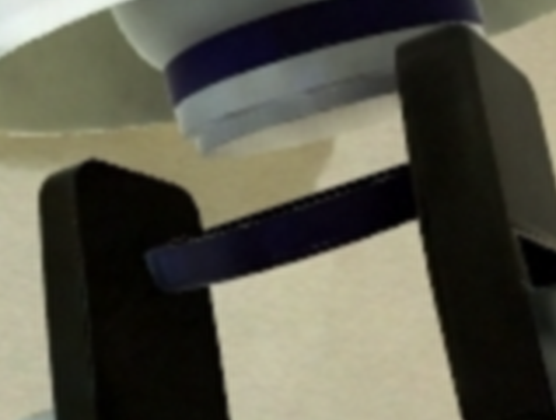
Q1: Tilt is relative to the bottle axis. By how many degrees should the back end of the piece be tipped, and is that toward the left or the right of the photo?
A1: 3.5°, toward the left.
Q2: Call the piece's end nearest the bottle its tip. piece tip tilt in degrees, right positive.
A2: -3.5
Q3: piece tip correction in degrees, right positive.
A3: 3.5
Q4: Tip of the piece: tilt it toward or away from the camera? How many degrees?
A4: Away, 3.5°
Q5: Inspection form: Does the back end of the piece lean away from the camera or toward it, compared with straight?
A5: The back end leans 3.5° away from the camera.
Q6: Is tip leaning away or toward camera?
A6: toward
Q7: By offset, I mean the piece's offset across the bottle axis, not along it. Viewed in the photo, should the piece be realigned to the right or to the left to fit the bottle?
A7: Right
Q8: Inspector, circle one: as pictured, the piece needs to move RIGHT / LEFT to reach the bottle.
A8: Right
